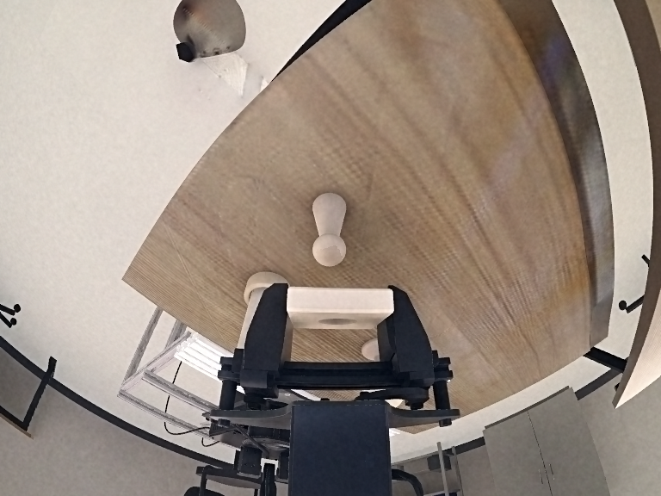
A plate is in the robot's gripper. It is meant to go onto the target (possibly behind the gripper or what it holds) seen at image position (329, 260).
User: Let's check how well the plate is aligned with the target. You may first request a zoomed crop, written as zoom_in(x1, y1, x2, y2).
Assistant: zoom_in(250, 210, 400, 360)
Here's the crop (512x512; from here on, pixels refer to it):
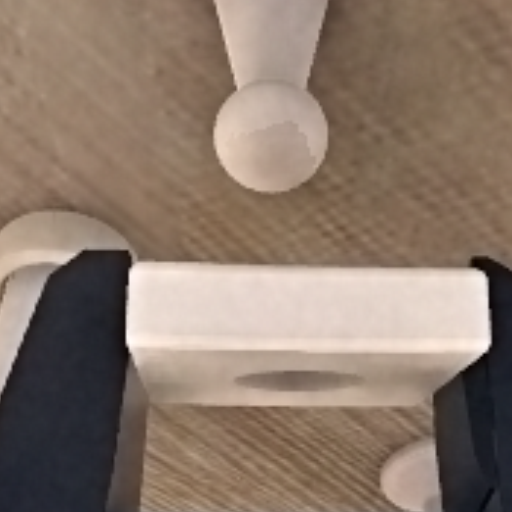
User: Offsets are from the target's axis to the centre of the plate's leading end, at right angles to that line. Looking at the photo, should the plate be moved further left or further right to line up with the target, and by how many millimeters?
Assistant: Further left, 3.8 mm
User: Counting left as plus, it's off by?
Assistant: -3.8 mm
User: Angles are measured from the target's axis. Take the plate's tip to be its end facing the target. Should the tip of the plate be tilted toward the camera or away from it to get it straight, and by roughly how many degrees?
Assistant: Away from the camera, 29°
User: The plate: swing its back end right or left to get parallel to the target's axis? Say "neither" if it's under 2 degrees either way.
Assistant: neither
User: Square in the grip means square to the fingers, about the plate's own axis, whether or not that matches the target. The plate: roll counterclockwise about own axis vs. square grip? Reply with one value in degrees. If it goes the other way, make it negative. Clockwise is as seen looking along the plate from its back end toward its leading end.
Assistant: -3
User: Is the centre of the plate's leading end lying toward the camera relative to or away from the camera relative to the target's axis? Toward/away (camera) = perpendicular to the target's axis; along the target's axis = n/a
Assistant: toward
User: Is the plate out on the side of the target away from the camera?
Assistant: No
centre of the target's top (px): (270, 170)
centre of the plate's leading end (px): (296, 309)
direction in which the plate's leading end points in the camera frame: [0.01, -0.91, 0.40]
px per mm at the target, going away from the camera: 4.6
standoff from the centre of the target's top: 36.3 mm
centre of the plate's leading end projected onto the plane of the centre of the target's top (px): (292, 147)
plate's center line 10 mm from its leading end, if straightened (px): (298, 364)
